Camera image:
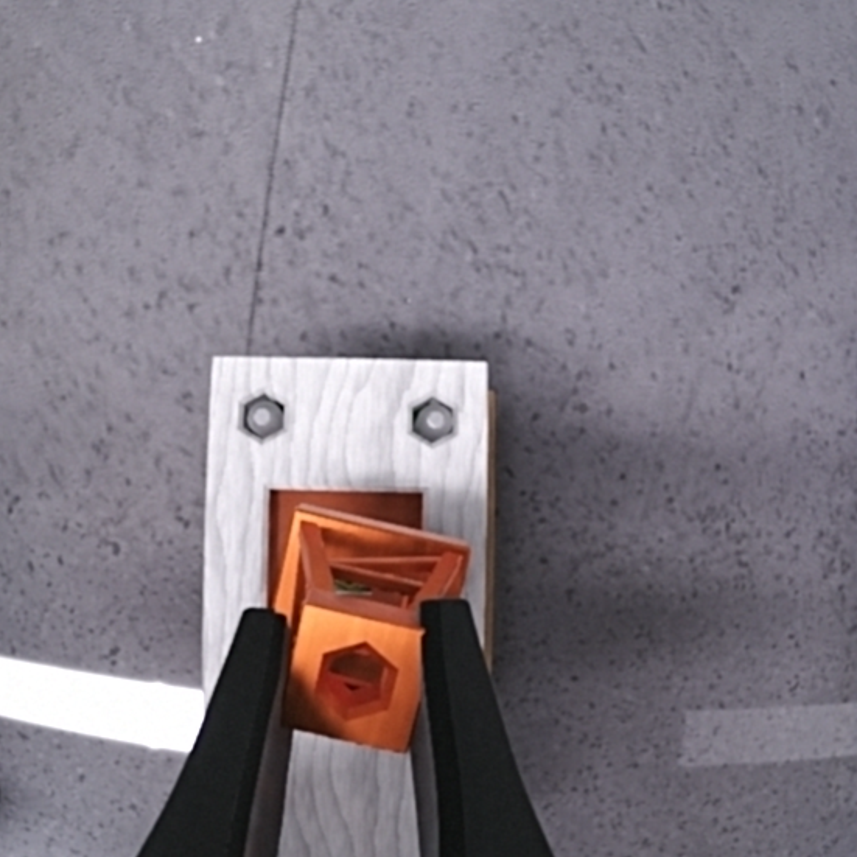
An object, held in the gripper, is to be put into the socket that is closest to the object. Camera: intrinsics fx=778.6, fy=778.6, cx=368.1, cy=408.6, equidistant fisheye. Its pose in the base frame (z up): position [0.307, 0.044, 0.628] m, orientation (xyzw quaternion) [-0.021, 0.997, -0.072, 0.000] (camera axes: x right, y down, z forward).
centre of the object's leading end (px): (364, 604)
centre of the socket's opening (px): (344, 568)
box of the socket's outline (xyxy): [261, 485, 427, 649]
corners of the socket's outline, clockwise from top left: (265, 485), (427, 489), (423, 649), (261, 645)
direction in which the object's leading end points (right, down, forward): [0.02, 0.01, 1.00]
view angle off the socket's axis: 4 degrees
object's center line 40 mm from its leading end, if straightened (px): (363, 638)
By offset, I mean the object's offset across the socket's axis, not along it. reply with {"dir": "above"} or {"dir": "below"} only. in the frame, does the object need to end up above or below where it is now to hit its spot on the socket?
{"dir": "above"}
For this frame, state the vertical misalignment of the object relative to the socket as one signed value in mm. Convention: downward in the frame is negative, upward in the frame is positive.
-5.2 mm
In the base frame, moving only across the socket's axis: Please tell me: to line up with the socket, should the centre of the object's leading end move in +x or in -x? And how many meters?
+x, 0.0042 m
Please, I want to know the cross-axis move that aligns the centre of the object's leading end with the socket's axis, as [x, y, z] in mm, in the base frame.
[4.2, -5.1, 0.0]
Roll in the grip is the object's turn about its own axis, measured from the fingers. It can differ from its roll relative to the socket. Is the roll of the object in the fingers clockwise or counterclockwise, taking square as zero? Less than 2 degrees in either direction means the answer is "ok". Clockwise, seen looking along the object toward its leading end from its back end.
clockwise
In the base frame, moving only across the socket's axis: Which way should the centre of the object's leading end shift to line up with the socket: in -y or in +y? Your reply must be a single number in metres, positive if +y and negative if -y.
-0.0051
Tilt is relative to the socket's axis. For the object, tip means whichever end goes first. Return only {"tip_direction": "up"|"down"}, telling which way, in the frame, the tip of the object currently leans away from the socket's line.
{"tip_direction": "up"}
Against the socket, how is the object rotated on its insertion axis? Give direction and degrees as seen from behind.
Clockwise 12°
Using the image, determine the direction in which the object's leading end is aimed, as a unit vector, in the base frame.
[-0.02, -0.13, -0.99]
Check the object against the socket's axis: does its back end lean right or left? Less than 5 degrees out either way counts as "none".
none
